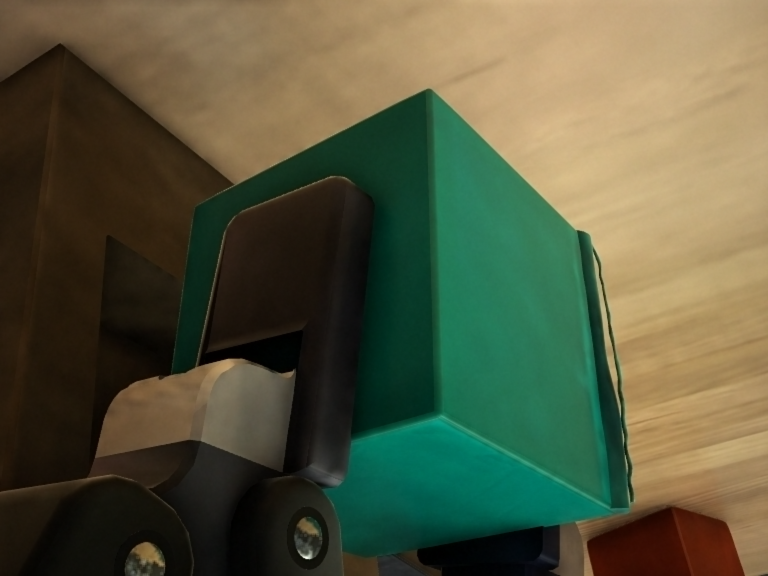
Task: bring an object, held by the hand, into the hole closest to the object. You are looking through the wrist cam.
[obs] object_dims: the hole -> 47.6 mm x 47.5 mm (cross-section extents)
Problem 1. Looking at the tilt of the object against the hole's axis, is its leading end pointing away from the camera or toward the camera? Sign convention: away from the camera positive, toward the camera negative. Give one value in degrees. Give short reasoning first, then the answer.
If it were straight, the object would be seen about 60° from end-on
It's seen about 50° from end-on
Its back end leans 60 - 50 = 10° toward the camera, so its leading end points away from the camera
=> 10
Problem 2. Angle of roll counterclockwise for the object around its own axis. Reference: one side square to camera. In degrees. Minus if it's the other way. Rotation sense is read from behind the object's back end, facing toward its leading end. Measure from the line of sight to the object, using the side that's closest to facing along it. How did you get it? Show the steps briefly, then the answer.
Across its leading end, its midline runs from (273, 531) to (291, 265)
Square to the camera, that would run from (326, 526) to (240, 252)
So it's rolled about 31° clockwise
=> -31
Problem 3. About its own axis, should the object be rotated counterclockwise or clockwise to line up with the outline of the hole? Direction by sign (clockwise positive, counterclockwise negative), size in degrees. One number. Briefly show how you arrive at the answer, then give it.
Across its leading end, its midline runs from (273, 531) to (291, 265)
Matched to the hole, that would run from (274, 531) to (290, 265)
So it's rolled about 1° clockwise
=> -1
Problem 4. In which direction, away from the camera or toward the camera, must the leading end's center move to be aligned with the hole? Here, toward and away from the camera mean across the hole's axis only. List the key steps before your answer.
Leading end at (283, 387), hole at (203, 412)
Gap along the axis ≈ 17.3 mm
Pushed straight in, it lands at (197, 422)
Its miss has a component of 8.9 px toward the camera
Scale that way ≈ 3.63 px/mm
Offset = 8.9 / 3.63 = 2.5 mm
=> Away
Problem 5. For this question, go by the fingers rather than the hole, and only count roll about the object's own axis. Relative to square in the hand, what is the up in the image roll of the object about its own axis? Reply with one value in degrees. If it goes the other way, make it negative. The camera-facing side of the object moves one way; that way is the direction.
0
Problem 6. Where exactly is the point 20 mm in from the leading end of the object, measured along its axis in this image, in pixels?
(384, 354)
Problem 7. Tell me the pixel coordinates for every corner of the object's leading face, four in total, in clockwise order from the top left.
(192, 203), (371, 316), (368, 561), (152, 493)
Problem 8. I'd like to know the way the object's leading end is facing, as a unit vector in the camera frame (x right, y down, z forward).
[-0.80, 0.30, 0.52]
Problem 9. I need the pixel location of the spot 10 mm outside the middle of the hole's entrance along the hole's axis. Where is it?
(251, 393)
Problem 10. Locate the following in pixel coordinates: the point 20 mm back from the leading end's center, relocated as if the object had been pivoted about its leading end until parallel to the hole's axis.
(391, 344)
